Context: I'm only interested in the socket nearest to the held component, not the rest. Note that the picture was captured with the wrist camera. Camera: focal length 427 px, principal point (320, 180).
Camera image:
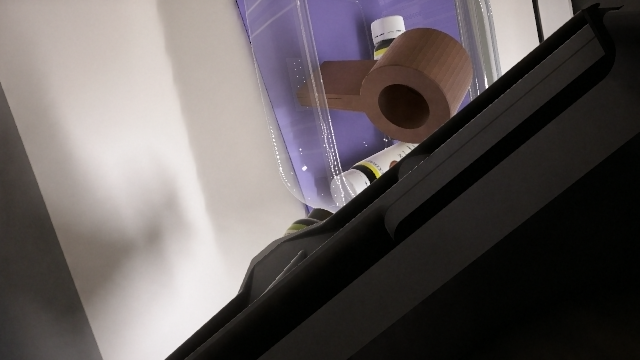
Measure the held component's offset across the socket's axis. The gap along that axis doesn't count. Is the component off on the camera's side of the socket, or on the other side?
the camera's side
